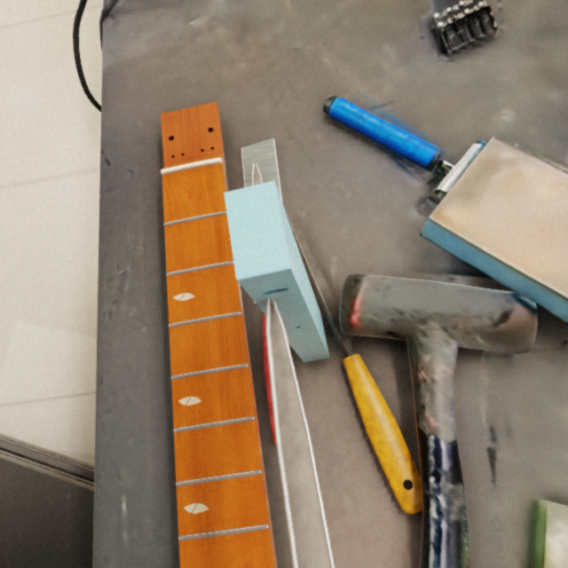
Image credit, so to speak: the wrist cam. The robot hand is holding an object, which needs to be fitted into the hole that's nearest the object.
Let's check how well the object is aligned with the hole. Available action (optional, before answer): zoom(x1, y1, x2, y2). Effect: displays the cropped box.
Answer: zoom(200, 280, 320, 400)
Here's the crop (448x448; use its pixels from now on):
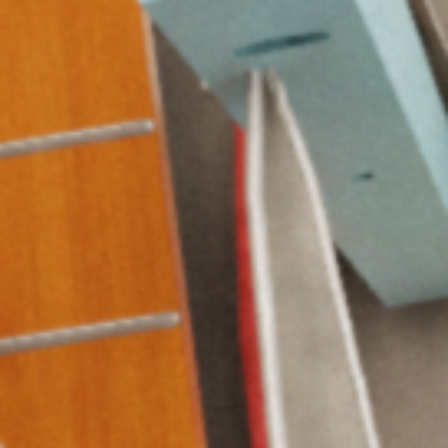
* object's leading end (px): (261, 70)
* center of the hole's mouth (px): (281, 43)
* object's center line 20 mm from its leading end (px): (296, 288)
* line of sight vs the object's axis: 66 degrees
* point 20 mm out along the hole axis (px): (320, 273)
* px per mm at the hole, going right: 11.8
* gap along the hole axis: 0.5 mm
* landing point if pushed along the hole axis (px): (260, 65)
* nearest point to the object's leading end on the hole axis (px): (282, 48)
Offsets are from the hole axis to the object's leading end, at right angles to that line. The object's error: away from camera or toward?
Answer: Away from the camera.
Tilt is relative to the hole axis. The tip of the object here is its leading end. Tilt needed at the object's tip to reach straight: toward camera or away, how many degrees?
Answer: Toward, 6°
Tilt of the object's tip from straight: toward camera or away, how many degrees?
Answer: Away, 6°
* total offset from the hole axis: 5.5 mm
